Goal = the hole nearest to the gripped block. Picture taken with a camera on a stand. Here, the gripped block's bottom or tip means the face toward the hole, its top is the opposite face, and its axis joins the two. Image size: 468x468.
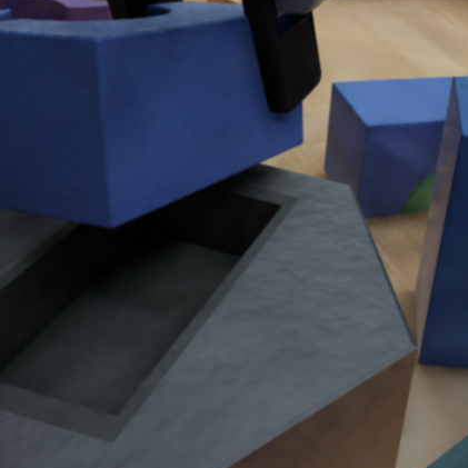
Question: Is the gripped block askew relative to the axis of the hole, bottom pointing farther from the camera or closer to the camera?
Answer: closer
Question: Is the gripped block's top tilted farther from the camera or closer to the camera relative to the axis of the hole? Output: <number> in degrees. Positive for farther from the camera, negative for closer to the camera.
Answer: 14.2
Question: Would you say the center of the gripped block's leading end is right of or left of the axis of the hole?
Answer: right
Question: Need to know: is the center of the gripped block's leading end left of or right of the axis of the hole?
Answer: right
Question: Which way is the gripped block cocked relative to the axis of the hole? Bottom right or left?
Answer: right
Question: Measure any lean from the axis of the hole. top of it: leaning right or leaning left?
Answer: left
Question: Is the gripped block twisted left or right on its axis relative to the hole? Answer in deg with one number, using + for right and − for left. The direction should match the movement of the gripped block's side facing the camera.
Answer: -9.2
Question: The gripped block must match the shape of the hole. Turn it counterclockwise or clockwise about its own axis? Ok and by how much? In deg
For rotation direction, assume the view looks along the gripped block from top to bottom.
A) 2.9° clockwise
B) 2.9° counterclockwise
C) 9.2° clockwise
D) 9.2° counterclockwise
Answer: D
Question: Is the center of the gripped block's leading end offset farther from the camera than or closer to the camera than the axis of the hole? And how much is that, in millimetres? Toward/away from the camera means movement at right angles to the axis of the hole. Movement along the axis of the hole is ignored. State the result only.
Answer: farther, 26 mm
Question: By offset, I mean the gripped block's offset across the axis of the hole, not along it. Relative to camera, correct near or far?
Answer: Near
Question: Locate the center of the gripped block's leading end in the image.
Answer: [161, 170]
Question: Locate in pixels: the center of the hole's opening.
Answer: [133, 268]
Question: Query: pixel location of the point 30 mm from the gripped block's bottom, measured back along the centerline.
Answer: [152, 47]
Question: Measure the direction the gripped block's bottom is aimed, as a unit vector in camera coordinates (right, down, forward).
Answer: [-0.02, 0.96, 0.27]
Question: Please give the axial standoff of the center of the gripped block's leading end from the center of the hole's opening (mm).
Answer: 10 mm
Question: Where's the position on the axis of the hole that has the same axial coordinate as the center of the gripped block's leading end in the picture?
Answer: [131, 230]
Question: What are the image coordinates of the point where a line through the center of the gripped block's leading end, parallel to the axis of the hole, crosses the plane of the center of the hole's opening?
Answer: [161, 204]
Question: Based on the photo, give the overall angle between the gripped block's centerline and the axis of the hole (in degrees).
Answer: 14.4°
